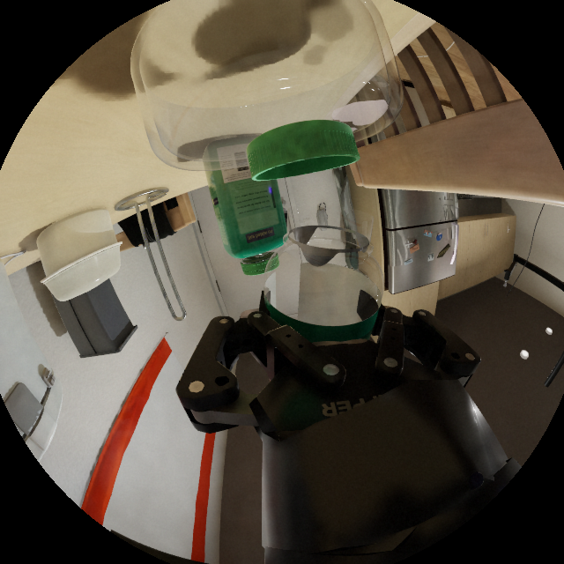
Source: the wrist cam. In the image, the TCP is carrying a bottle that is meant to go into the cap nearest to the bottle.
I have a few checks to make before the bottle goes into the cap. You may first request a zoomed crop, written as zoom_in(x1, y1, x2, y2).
zoom_in(130, 140, 440, 450)
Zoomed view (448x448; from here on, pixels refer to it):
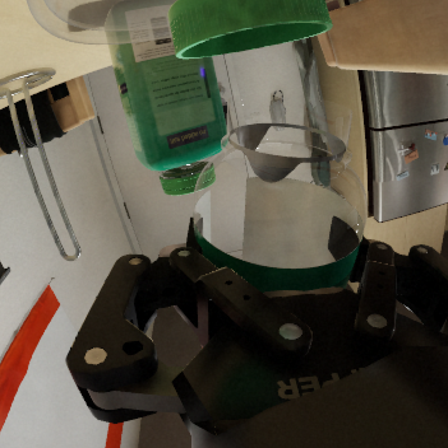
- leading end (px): (290, 102)
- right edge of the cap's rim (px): (326, 29)
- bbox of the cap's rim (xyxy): [180, 22, 327, 55]
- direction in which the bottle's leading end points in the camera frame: [0.00, -0.87, -0.49]
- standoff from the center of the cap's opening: 27 mm
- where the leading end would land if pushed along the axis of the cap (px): (277, 37)
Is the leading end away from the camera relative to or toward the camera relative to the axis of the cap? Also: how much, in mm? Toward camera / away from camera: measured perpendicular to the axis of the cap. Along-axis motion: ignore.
Hard to tell from this view: somewhere between 5 mm toward and 11 mm away. I'd look again from closer, or from another side.
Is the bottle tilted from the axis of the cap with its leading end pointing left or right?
right
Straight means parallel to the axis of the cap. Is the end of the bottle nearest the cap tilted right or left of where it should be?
right
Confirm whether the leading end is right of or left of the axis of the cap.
right
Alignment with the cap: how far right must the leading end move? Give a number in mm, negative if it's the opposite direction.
-9
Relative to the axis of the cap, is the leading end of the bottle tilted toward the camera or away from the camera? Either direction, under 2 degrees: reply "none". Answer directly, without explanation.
toward
